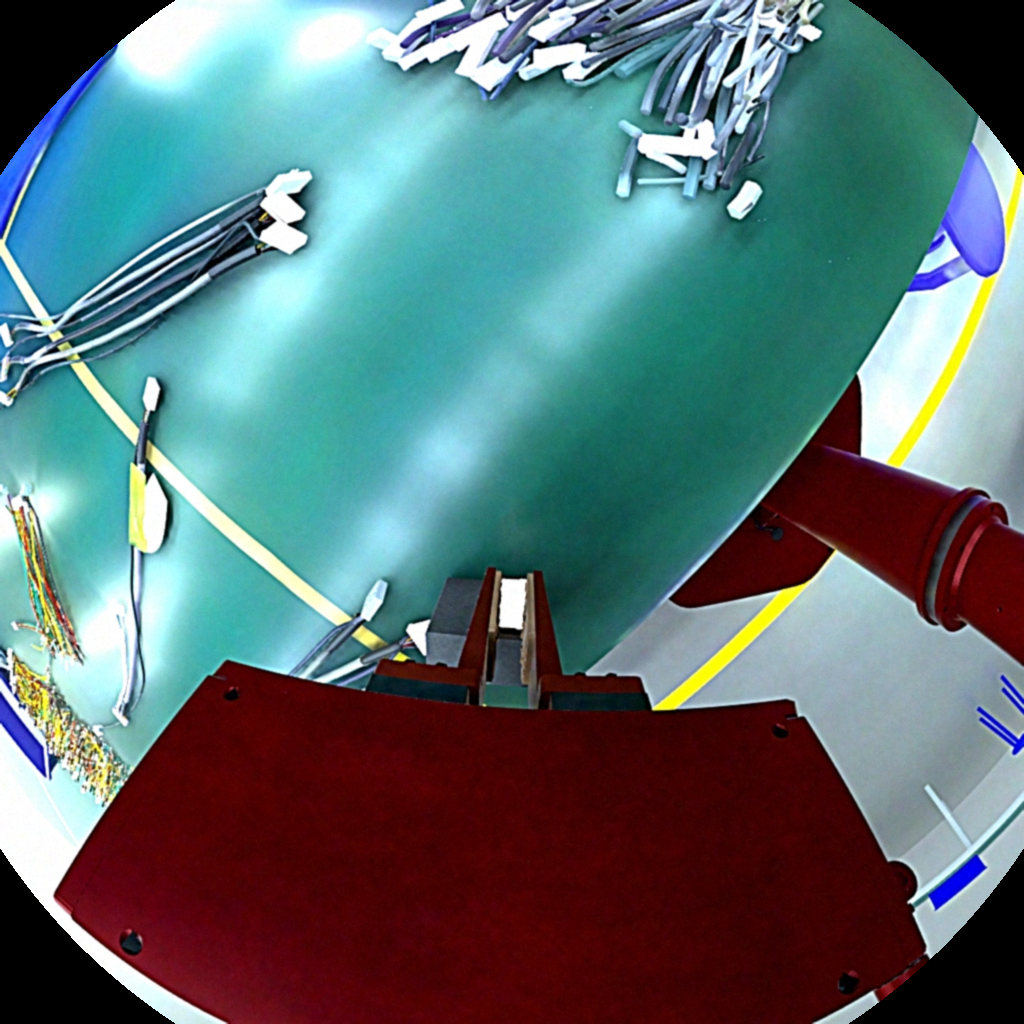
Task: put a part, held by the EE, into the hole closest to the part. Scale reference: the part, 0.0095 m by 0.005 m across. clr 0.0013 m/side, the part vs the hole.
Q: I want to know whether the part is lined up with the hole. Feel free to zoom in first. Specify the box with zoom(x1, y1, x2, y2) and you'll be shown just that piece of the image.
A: zoom(470, 560, 570, 660)
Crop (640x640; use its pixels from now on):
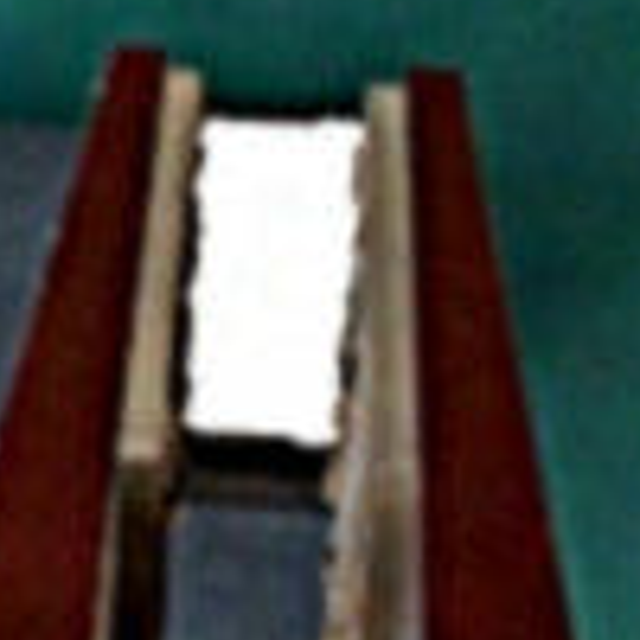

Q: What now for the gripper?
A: Tilt the part's tail end 4 degrees farther from the camera, pivoting on its leading end. Move the part 2 mm right and 2 mm closer to the camera. Then push it straight in.

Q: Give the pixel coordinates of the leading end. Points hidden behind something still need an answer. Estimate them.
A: (258, 415)

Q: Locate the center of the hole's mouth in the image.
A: (289, 444)

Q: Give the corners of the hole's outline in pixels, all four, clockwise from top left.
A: (196, 405), (385, 419), (386, 484), (188, 470)

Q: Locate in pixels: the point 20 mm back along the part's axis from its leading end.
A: (280, 147)

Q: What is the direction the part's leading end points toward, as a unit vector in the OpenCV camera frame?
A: [-0.07, 0.93, 0.36]

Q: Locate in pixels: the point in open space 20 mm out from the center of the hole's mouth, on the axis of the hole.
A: (312, 164)

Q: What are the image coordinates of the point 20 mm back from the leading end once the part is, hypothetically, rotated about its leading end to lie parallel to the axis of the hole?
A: (279, 136)

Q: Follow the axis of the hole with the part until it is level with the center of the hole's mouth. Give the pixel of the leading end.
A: (257, 424)

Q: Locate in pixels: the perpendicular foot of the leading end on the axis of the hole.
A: (290, 435)
